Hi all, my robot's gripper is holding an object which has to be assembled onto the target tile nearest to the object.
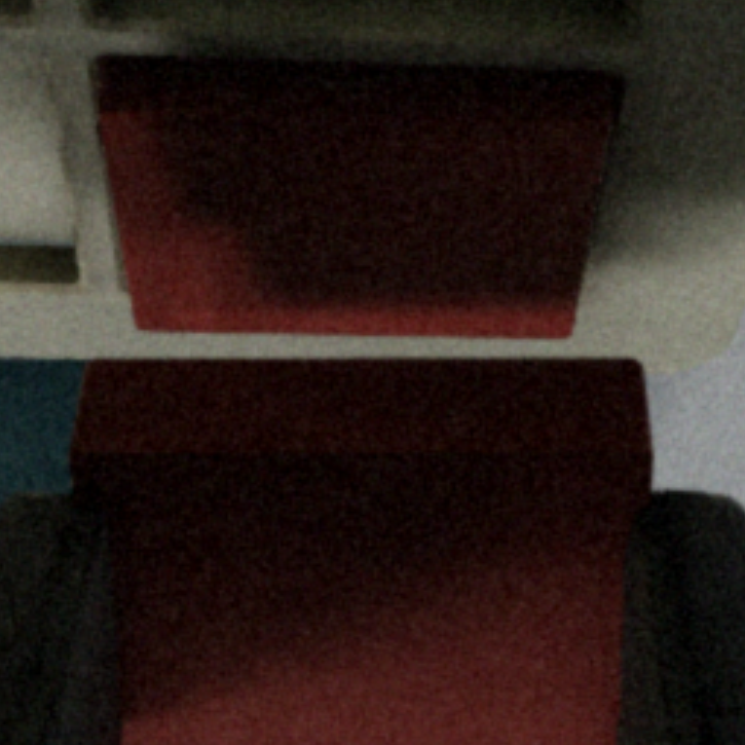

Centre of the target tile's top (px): (353, 237)
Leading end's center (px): (368, 543)
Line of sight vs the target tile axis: 63°
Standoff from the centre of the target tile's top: 16 mm
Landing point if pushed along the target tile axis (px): (374, 232)
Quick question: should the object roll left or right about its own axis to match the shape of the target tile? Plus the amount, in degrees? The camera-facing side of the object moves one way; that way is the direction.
2° right
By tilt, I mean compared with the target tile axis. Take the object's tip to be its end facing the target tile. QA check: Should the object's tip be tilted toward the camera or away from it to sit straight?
The tip should be tilted 19° toward the camera.
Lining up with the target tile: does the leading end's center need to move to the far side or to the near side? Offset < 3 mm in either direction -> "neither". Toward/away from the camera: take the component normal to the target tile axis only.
neither
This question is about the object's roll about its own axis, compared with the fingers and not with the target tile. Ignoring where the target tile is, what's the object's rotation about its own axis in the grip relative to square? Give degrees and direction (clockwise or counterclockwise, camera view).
2° counterclockwise
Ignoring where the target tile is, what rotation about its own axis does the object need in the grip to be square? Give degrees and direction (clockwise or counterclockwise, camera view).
2° clockwise
